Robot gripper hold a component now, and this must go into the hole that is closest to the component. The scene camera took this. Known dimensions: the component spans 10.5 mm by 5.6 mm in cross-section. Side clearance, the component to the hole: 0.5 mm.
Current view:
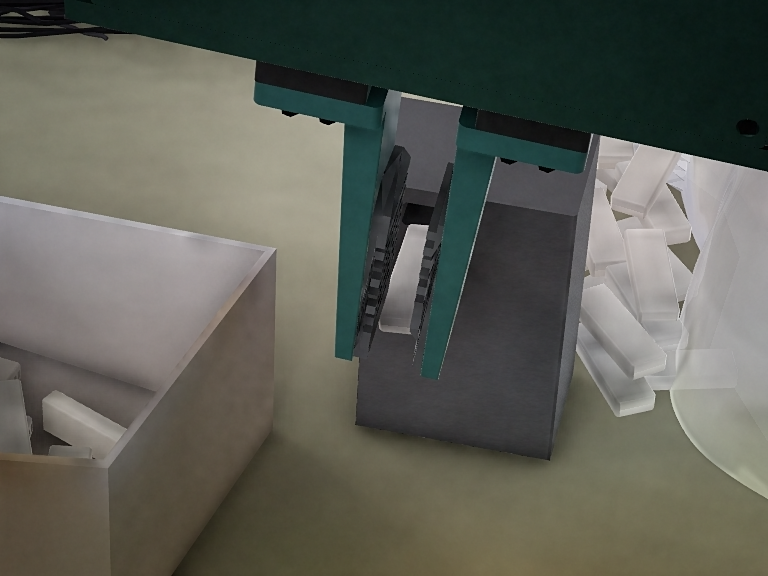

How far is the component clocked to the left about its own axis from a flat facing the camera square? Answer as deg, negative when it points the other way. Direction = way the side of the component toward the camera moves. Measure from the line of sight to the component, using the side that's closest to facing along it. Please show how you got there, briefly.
Across its leading end, its midline runs from (409, 230) to (453, 234)
Square to the camera, that would run from (410, 225) to (452, 239)
So it's rolled about 18° to the left
=> 18

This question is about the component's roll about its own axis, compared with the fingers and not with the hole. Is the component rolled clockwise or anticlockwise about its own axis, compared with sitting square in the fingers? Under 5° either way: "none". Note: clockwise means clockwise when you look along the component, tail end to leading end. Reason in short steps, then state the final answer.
Across its leading end, its midline runs from (409, 230) to (453, 234)
Square in the fingers, that would run from (409, 227) to (452, 237)
So it's rolled about 11° anticlockwise
=> anticlockwise

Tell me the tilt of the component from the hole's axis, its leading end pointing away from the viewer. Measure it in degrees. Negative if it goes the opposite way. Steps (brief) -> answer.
If it were straight, the component would be seen about 39° from end-on
It's seen about 45° from end-on
Its tail end leans 45 - 39 = 6° away from the viewer, so its leading end points toward the viewer
=> -6

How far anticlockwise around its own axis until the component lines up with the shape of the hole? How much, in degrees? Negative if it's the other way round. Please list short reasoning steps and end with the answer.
Across its leading end, its midline runs from (409, 230) to (453, 234)
Matched to the hole, that would run from (409, 228) to (453, 236)
So it's rolled about 7° anticlockwise
=> -7

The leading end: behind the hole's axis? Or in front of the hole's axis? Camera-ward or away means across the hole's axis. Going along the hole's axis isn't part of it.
behind
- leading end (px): (431, 232)
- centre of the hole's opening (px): (426, 217)
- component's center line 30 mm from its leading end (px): (402, 320)
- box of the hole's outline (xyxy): [401, 201, 450, 232]
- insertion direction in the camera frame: [0.22, -0.61, 0.76]
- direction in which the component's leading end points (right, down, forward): [0.23, -0.68, 0.69]
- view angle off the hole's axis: 39°
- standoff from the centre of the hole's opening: 1.3 mm
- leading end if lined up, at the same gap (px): (424, 220)
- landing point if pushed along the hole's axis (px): (432, 229)
